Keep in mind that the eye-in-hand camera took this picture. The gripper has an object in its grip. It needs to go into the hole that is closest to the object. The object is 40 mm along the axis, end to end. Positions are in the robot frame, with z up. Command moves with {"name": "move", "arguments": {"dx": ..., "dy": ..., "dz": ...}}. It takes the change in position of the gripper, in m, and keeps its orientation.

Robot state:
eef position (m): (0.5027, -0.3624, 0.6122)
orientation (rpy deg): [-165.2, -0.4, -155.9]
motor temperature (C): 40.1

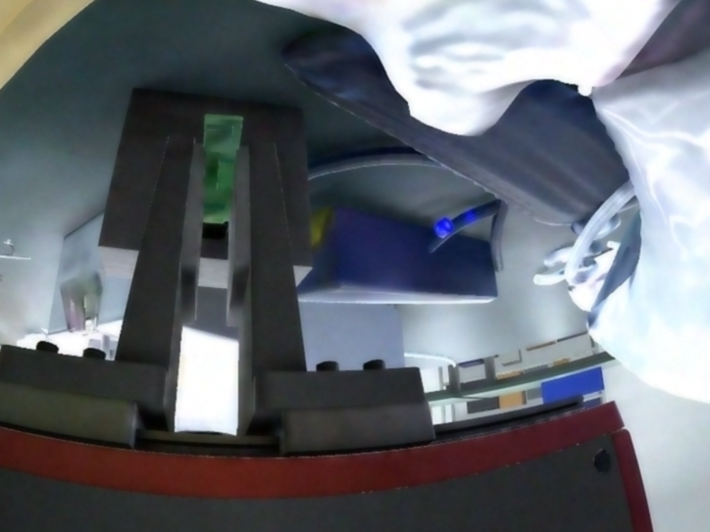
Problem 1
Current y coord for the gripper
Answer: -0.3624 m
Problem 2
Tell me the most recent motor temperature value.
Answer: 40.1 C
